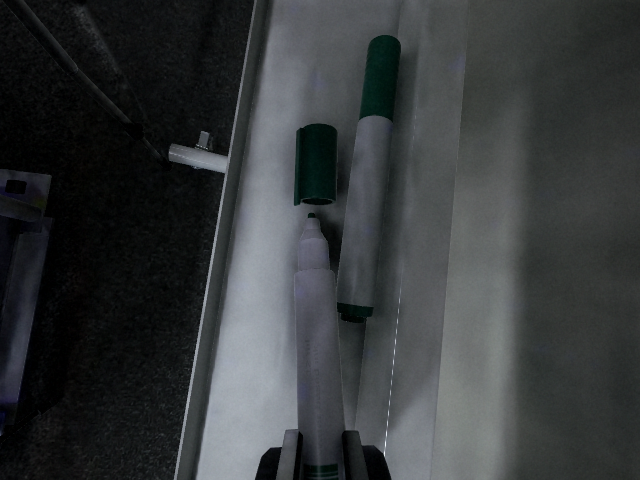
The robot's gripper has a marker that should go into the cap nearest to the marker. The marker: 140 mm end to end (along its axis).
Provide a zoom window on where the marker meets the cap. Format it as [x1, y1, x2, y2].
[260, 170, 360, 270]
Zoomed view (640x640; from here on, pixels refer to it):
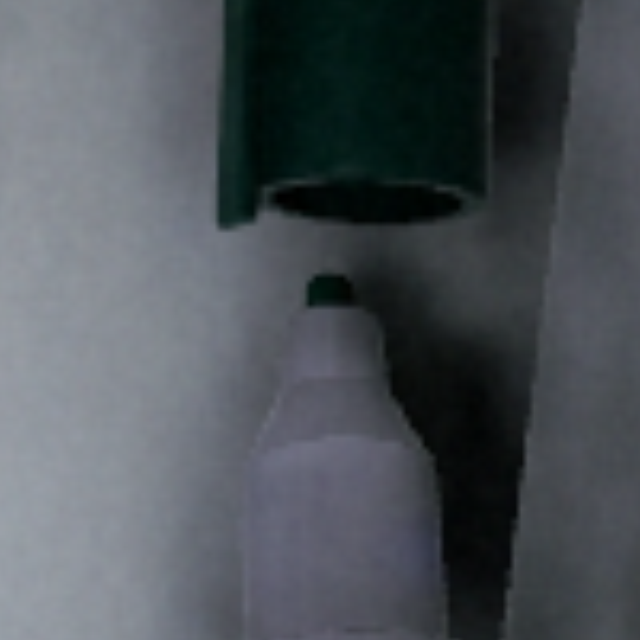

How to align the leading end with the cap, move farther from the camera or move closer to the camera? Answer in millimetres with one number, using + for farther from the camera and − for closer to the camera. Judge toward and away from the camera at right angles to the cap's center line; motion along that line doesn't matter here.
-4.4

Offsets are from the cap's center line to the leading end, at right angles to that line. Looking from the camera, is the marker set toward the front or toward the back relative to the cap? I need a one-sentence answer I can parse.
It is set toward the back.

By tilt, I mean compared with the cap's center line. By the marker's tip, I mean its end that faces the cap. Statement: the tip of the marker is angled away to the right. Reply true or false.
false

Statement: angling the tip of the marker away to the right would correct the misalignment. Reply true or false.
true

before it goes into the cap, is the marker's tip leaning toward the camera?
no

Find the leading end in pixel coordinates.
x=328, y=276

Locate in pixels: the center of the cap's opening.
x=367, y=202

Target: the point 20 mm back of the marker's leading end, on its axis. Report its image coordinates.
x=340, y=530

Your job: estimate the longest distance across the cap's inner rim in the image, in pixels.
193 px

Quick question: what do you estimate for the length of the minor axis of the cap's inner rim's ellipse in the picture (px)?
41 px

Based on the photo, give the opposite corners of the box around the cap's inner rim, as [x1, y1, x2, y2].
[271, 181, 464, 221]

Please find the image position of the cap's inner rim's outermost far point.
x=365, y=221

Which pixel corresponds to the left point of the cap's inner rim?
x=269, y=199

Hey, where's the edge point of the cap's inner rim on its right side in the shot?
x=465, y=205

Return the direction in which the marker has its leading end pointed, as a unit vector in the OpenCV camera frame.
[-0.05, -0.91, 0.40]

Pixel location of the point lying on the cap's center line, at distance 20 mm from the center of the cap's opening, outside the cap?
x=358, y=481

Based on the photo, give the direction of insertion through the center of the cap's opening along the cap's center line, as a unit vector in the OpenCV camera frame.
[0.03, -1.00, 0.08]

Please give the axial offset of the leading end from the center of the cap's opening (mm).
4.7 mm

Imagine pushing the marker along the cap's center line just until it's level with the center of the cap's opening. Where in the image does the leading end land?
x=330, y=213

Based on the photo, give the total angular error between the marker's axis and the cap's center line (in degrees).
19 deg
